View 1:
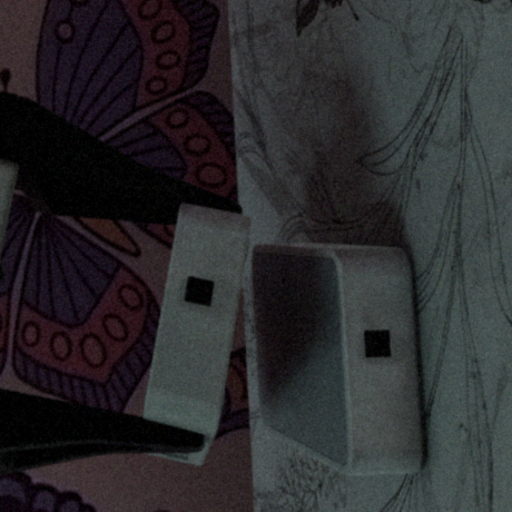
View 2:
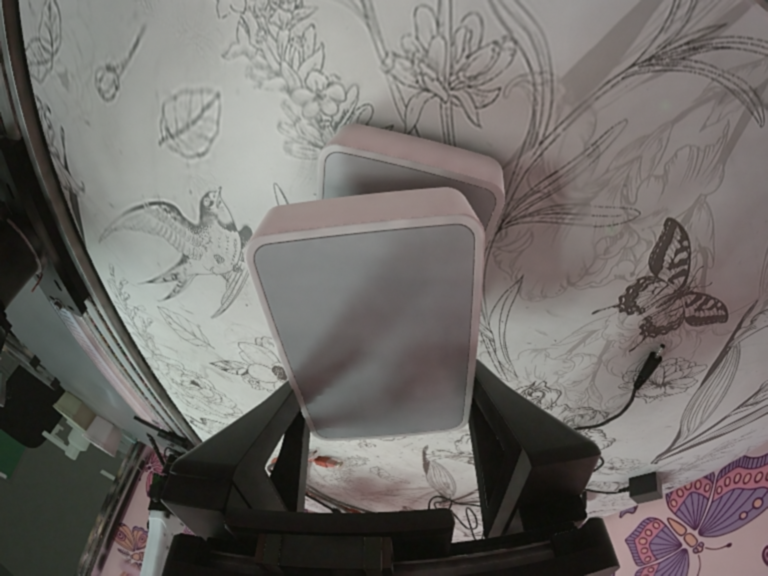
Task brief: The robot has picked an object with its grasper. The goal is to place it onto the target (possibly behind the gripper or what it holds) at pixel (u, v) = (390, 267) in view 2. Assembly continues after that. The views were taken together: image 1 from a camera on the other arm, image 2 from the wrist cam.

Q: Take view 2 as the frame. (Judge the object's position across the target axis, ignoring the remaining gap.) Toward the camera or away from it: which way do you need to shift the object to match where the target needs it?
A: Toward
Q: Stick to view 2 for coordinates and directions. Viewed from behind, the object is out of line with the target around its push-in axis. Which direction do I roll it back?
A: Clockwise
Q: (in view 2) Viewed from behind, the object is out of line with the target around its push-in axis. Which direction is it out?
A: Counterclockwise
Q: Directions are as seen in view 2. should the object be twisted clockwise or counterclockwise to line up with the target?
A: clockwise
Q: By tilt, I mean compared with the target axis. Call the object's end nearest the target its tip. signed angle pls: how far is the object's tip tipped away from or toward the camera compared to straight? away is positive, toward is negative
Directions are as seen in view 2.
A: +14°
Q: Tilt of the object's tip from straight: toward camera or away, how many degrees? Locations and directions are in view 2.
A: Away, 14°
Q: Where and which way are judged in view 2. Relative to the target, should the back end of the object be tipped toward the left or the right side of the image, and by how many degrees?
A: Toward the left side, 12 degrees
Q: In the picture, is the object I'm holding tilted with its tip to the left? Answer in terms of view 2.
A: Yes
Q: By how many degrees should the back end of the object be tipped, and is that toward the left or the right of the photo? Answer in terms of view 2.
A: 12°, toward the left.
